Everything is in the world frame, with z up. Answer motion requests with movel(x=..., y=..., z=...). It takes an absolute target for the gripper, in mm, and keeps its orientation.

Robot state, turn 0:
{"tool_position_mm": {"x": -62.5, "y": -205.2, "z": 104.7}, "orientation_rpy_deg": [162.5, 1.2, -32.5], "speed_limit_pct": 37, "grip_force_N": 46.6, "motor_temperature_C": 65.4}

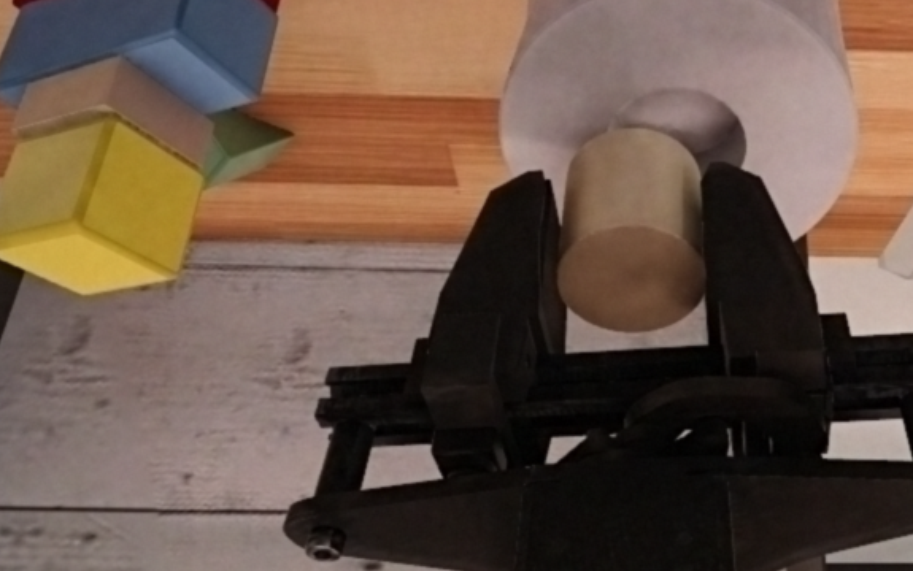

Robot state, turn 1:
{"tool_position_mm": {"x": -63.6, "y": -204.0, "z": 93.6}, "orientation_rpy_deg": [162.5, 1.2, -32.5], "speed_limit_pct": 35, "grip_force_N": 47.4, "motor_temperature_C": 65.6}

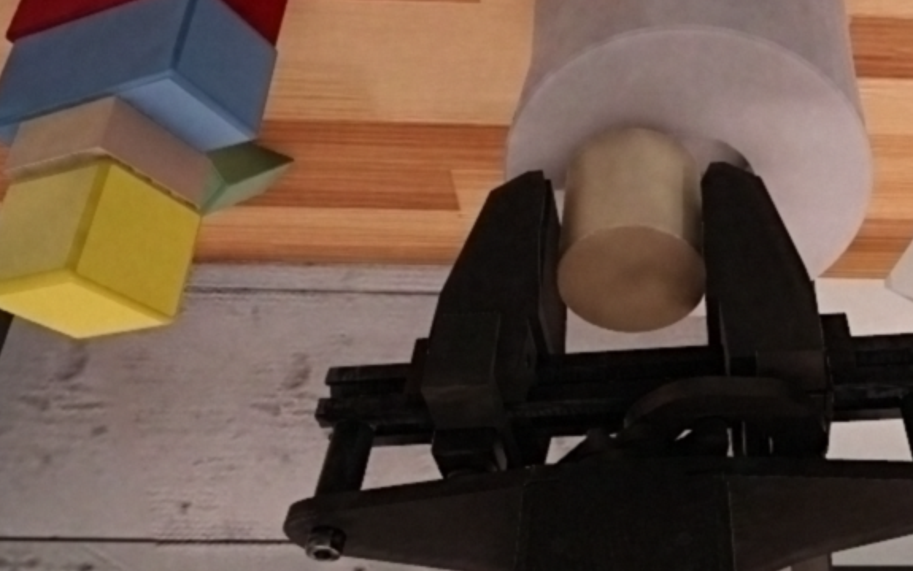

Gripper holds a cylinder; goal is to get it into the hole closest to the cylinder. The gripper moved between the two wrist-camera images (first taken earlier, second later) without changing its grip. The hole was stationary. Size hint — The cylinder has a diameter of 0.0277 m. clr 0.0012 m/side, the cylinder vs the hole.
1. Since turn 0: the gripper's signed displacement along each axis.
{"x": -1.1, "y": 1.2, "z": -11.1}
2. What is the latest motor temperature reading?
65.6 C
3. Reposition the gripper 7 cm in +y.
movel(x=-63.6, y=-134.0, z=93.6)
